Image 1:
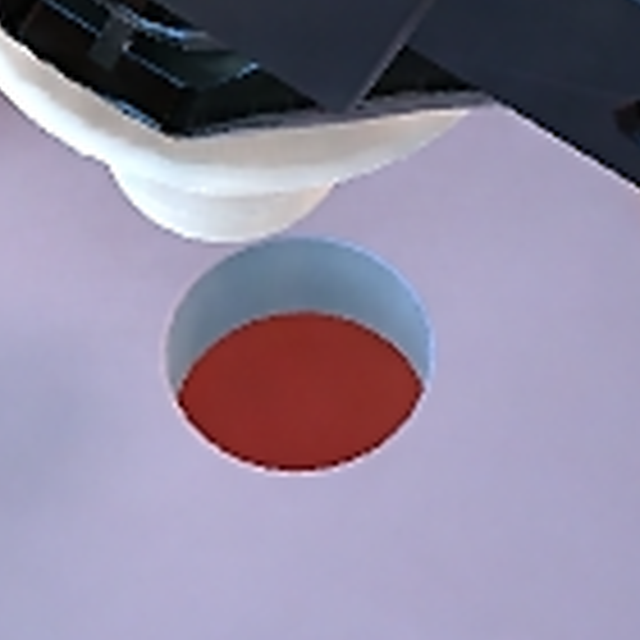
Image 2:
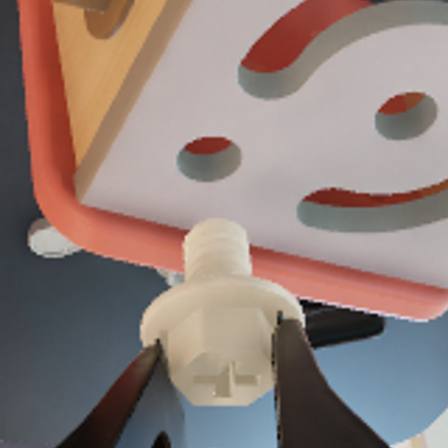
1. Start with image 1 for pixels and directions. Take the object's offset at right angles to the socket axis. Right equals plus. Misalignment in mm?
-3.4 mm

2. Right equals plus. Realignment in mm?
3.4 mm

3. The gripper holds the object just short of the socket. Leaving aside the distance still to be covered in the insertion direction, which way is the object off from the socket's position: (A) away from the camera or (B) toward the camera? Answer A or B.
A

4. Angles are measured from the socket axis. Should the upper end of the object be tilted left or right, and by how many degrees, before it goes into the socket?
Left, 5 degrees

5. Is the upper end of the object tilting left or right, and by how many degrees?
Right, 5 degrees

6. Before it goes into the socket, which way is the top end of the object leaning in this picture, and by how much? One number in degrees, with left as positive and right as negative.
-5°
